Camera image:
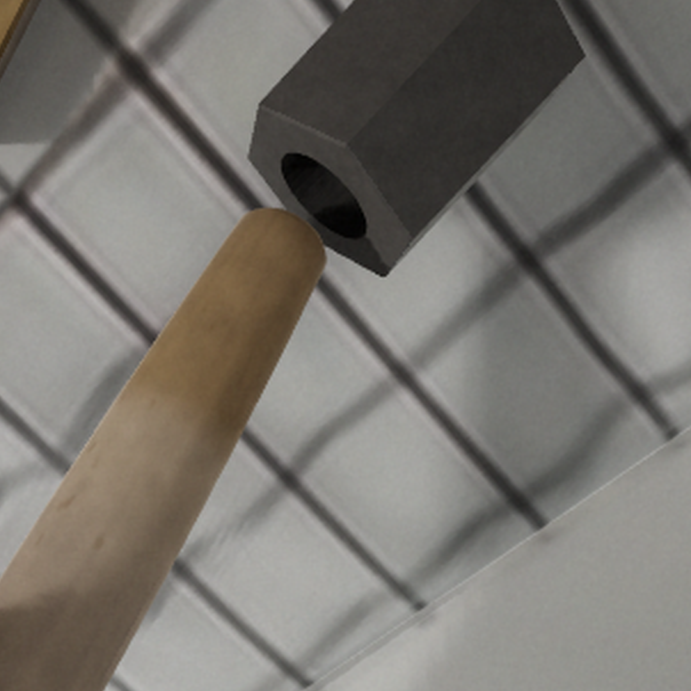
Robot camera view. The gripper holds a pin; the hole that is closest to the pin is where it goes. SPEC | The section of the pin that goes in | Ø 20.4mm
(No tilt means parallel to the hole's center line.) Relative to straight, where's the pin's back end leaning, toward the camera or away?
It's leaning toward the camera.
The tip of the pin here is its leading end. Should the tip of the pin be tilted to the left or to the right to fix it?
The tip should be tilted to the right.
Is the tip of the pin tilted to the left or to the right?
The tip is tilted to the left.
